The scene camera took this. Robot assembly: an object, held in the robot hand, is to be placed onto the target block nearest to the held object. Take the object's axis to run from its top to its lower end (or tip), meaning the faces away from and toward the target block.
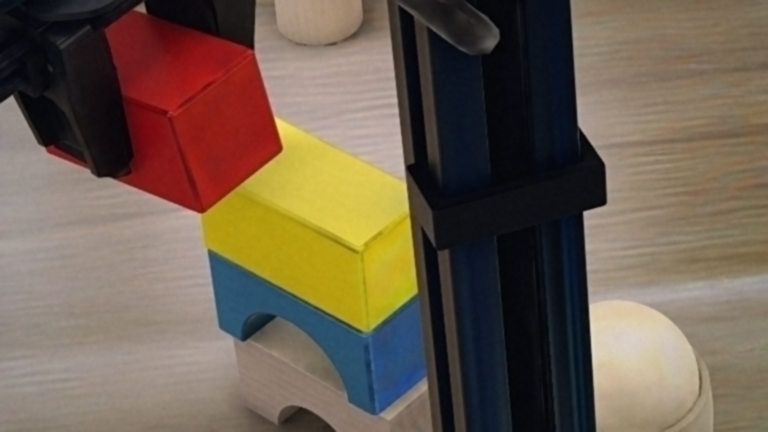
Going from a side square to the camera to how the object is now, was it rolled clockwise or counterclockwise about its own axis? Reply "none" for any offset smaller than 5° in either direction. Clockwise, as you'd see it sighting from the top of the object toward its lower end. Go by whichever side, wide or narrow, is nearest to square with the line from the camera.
Counterclockwise
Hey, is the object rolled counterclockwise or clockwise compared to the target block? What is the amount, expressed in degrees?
Clockwise, 0.9°
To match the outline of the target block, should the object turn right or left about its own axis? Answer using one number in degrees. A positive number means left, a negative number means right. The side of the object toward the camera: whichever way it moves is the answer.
-0.9
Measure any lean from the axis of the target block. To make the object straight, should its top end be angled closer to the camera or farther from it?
It should be angled closer to the camera.
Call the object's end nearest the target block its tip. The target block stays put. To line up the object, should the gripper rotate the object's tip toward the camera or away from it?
Rotate the tip 4.8° away from the camera.
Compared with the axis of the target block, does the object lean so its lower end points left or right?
Right
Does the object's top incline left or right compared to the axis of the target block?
Left
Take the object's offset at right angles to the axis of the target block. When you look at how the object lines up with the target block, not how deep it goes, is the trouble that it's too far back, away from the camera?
No
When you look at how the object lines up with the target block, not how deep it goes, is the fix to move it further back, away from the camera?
Yes
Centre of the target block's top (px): (311, 178)
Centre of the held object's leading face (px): (164, 152)
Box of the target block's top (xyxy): [191, 109, 435, 252]
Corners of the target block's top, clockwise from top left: (191, 164), (268, 109), (435, 193), (358, 252)
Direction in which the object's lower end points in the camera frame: [0.22, 0.79, 0.57]
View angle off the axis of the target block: 51.8°
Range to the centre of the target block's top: 75.8 cm
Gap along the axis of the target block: 23.9 mm
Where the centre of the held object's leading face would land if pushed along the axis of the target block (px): (175, 224)
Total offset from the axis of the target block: 38.7 mm
